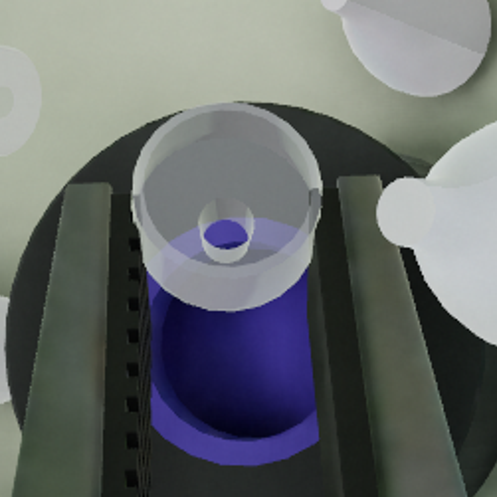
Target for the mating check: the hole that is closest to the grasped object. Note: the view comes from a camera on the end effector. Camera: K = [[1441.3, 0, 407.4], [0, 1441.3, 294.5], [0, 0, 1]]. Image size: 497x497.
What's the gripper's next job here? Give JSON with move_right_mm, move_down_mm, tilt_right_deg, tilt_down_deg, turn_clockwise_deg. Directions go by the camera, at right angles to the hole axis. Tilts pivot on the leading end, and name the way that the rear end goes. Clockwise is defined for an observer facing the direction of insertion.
{"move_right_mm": -0.1, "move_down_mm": 10.8, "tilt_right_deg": -9, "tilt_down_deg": 13, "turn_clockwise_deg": 0}
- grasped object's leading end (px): [225, 241]
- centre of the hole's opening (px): [243, 340]
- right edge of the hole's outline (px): [343, 340]
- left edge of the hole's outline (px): [143, 340]
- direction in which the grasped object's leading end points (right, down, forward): [-0.13, 0.29, 0.95]
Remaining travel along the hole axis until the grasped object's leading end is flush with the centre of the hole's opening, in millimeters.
Hard to tell from nearly end-on: about 2 to 21 mm. A look from the side would settle it.
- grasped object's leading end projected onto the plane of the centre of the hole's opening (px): [245, 253]
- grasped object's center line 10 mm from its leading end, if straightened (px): [210, 232]
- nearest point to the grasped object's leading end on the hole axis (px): [224, 337]
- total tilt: 17 degrees
